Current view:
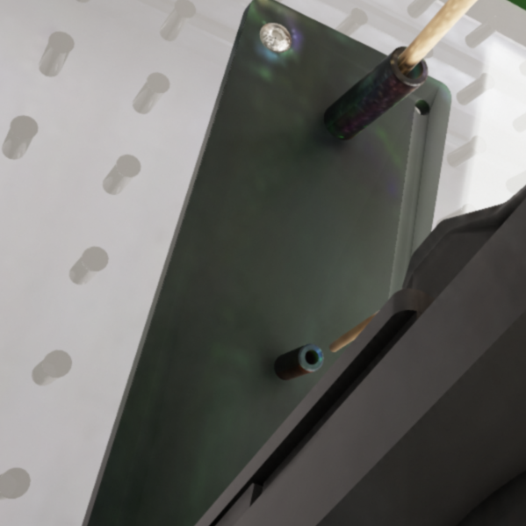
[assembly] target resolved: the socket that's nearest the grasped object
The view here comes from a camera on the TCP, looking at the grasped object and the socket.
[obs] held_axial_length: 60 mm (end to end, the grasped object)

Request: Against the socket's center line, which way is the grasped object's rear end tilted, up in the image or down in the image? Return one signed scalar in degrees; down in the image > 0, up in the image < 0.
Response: -6
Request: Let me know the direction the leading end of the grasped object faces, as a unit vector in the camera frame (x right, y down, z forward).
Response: [-0.53, 0.45, 0.71]
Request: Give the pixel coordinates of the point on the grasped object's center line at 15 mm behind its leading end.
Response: (362, 327)
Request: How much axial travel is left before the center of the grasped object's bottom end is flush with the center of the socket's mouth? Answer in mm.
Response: 3 mm
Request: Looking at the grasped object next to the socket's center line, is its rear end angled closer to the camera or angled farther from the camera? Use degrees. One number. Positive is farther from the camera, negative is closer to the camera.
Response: 2
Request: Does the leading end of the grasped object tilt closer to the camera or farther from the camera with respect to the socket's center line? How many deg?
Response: closer, 2 degrees
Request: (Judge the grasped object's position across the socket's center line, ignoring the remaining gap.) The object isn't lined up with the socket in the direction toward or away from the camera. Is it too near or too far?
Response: Too far
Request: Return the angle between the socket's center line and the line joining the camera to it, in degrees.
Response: 27 degrees
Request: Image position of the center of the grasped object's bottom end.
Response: (332, 347)
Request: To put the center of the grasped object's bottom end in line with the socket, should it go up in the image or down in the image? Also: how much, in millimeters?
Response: 0 mm
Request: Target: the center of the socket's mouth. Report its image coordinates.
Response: (311, 357)
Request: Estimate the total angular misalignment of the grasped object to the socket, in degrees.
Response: 7 degrees
